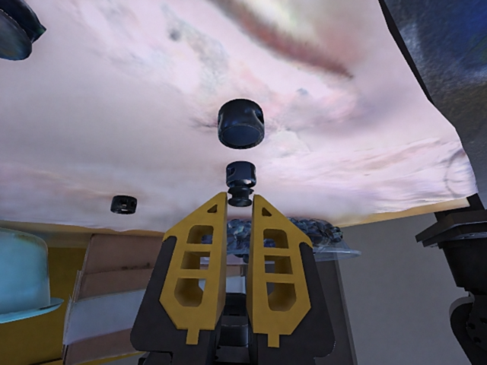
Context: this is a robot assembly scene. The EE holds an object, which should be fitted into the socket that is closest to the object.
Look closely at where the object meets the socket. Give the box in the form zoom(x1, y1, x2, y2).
zoom(200, 130, 300, 230)
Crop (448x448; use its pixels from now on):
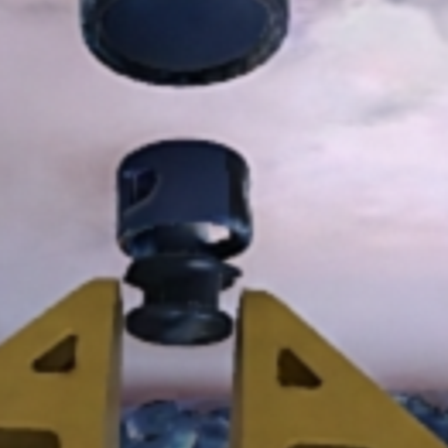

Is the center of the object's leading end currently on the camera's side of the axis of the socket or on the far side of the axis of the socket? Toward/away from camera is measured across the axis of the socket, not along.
far side

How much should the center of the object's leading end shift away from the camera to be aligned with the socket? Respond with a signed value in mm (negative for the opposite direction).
-3.0

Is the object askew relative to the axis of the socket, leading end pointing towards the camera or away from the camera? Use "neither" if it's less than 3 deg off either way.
neither
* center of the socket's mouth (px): (184, 245)
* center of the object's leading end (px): (181, 271)
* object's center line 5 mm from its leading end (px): (179, 310)
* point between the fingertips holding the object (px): (180, 299)
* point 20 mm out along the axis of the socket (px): (189, 412)
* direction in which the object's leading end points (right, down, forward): [0.04, -0.92, 0.39]
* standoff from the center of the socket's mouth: 2.2 mm
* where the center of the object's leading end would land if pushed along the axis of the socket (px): (180, 254)
